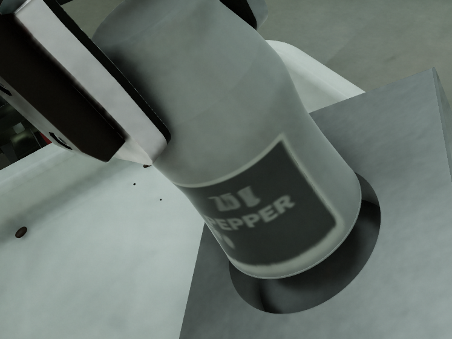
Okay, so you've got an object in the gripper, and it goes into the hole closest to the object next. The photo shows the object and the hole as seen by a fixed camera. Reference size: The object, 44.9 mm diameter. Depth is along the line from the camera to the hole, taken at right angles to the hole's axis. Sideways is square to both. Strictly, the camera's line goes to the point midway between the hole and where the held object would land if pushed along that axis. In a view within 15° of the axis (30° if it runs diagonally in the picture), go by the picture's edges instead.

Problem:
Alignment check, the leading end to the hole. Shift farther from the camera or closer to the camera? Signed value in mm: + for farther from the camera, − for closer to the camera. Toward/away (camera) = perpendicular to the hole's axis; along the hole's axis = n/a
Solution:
-7.4
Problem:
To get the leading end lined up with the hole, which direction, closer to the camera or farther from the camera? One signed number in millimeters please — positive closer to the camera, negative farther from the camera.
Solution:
+7.4
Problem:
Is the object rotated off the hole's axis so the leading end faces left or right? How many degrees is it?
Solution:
Left, 4.1°
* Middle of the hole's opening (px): (299, 233)
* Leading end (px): (288, 211)
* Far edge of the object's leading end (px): (256, 176)
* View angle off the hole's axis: 44.0°
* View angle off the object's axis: 45.9°
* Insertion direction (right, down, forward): [0.50, 0.56, 0.66]
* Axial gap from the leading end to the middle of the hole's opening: 2.3 mm
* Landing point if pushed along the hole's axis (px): (292, 216)
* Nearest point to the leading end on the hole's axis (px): (295, 229)
